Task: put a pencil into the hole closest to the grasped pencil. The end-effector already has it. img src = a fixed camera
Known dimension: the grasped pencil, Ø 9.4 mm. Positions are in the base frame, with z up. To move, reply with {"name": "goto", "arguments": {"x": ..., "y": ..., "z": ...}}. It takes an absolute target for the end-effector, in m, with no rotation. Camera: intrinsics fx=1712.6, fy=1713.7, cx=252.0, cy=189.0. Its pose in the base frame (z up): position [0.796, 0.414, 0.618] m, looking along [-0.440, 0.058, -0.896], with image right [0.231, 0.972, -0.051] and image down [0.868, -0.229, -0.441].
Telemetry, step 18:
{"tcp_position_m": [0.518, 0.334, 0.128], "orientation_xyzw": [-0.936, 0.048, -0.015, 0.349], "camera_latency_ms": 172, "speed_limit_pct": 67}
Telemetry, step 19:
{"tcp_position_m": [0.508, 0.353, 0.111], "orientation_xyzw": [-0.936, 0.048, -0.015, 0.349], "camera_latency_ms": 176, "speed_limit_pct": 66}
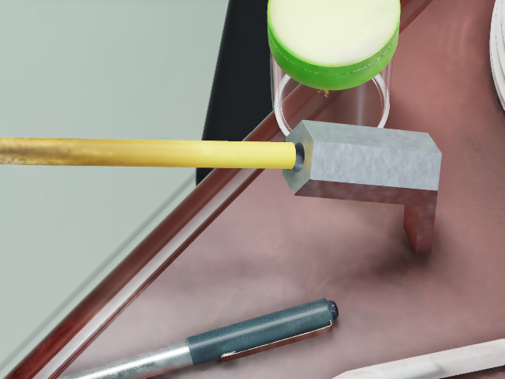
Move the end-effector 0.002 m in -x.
{"name": "goto", "arguments": {"x": 0.506, "y": 0.353, "z": 0.111}}
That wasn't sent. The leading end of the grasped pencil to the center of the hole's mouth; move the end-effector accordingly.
{"name": "goto", "arguments": {"x": 0.509, "y": 0.355, "z": 0.109}}
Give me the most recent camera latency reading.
176 ms
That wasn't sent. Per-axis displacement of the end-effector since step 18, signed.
[-0.010, 0.019, -0.017]
